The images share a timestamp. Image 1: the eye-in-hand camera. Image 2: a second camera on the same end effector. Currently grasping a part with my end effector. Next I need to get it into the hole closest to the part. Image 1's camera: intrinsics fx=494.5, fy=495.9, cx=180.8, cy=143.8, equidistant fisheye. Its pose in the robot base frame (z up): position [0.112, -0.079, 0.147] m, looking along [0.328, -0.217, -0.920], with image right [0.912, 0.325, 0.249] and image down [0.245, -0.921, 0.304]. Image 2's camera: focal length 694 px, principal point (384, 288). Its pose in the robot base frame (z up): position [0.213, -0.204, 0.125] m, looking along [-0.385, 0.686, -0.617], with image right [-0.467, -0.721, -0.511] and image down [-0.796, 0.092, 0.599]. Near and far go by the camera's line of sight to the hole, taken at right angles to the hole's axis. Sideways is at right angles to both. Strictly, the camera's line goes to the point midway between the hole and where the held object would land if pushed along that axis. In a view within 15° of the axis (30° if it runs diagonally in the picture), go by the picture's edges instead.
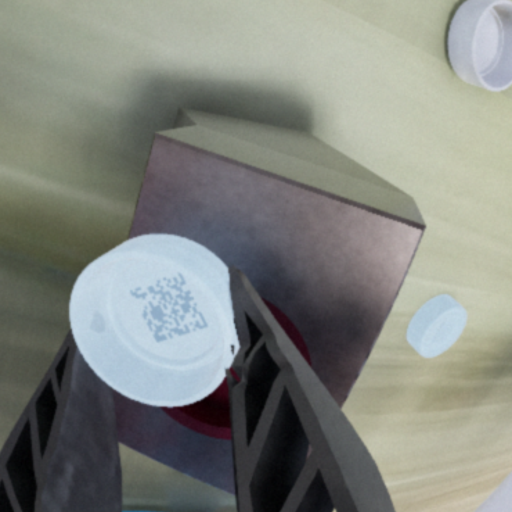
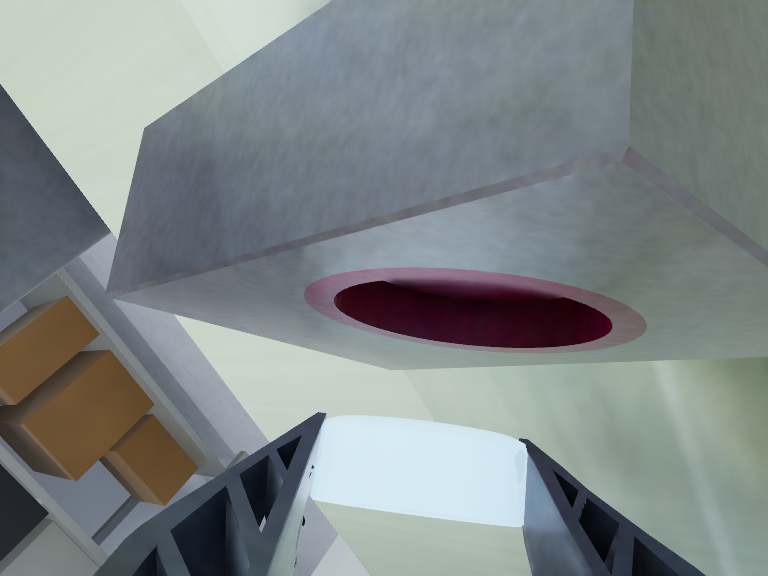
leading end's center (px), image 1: (170, 307)
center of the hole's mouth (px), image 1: (219, 368)
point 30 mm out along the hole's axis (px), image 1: (172, 443)
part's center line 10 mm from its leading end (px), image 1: (150, 328)
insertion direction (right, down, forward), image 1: [0.36, -0.09, 0.93]
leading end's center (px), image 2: (424, 430)
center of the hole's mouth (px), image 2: (469, 318)
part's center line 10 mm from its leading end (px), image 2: (417, 495)
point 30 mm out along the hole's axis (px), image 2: (446, 558)
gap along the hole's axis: 14 mm
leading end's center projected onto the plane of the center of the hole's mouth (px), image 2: (433, 345)
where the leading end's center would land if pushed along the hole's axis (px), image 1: (192, 284)
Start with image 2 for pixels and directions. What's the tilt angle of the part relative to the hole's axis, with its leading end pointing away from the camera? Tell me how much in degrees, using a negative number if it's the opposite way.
1.2
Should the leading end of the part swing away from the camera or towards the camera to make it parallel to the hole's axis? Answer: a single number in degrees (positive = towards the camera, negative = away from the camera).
1.2
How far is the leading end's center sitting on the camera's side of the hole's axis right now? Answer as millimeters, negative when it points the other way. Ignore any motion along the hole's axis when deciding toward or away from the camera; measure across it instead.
-22
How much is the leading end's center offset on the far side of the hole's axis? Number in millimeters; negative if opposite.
22
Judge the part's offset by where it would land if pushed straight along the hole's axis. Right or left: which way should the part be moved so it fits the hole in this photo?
right
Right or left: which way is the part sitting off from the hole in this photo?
left
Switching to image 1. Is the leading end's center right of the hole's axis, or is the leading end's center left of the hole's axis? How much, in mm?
17 mm left
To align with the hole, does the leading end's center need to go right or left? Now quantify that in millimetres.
17 mm right
